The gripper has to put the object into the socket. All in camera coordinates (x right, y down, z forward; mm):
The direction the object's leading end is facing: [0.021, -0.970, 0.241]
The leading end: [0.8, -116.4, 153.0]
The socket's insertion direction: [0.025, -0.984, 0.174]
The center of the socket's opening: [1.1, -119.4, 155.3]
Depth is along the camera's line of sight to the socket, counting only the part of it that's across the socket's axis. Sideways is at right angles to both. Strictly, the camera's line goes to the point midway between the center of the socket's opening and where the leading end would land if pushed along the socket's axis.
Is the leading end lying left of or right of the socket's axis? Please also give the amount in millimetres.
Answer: left, 0.3 mm
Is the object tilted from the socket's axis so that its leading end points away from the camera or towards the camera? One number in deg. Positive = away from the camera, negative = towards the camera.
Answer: 4
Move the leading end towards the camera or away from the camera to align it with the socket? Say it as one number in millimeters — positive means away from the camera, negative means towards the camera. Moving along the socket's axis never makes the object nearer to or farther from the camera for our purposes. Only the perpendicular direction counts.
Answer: 1.7
